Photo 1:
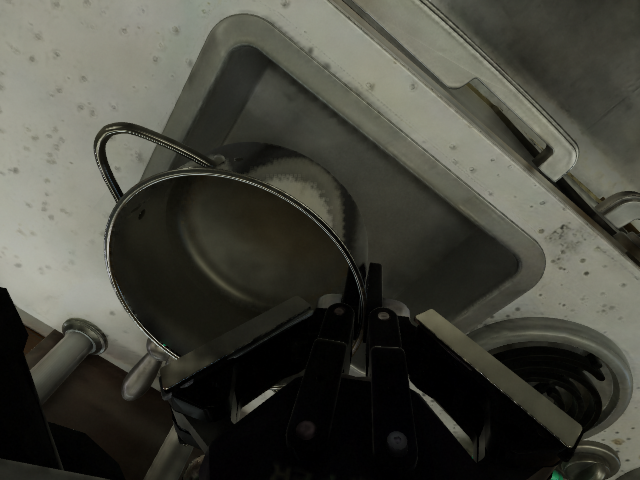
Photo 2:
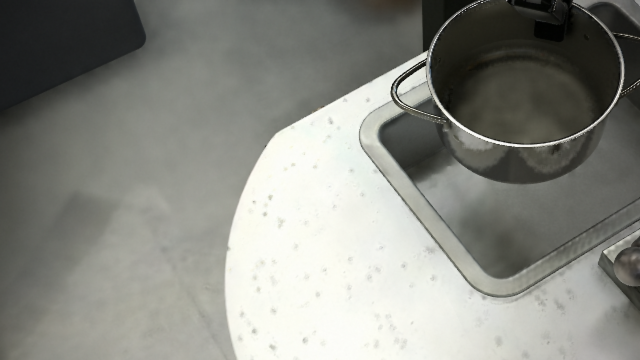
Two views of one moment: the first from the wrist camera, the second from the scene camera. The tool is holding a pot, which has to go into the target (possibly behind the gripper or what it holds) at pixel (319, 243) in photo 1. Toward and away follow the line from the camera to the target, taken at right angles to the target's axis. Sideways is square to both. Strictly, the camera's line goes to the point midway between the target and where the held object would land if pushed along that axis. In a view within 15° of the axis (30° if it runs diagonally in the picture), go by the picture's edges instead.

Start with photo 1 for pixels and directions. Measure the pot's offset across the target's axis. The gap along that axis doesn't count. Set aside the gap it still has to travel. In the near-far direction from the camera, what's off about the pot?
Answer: It's too near the camera.
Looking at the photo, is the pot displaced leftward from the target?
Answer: Yes
